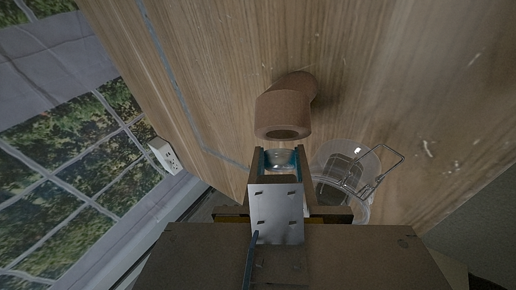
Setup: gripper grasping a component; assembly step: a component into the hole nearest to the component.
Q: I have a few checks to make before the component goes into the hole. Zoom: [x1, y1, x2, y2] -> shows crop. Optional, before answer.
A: [230, 110, 330, 210]
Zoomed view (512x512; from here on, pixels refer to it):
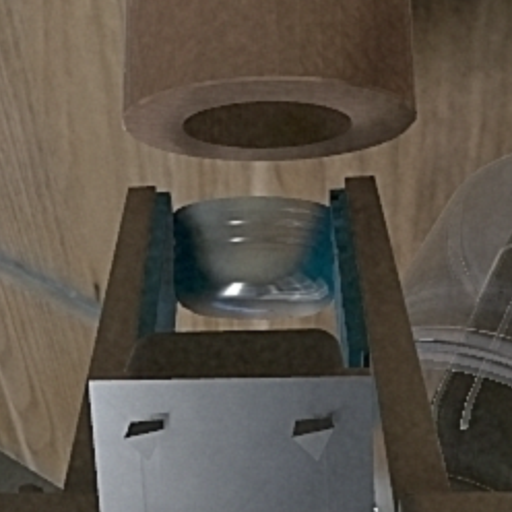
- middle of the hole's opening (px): (266, 126)
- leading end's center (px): (252, 215)
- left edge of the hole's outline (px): (182, 128)
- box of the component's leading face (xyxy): [173, 196, 334, 232]
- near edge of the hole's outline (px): (266, 100)
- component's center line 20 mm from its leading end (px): (254, 311)
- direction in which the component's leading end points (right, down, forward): [0.01, -0.97, 0.26]
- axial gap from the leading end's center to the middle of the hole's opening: 18 mm
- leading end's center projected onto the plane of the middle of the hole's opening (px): (252, 131)
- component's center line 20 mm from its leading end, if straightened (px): (253, 311)
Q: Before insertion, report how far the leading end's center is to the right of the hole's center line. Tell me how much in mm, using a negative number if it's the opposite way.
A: -3
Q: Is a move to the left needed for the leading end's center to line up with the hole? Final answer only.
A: no
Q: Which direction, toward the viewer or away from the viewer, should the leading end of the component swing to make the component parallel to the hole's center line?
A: toward
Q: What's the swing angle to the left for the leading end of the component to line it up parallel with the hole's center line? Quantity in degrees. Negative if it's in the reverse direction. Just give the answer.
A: -0.6
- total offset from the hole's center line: 5 mm
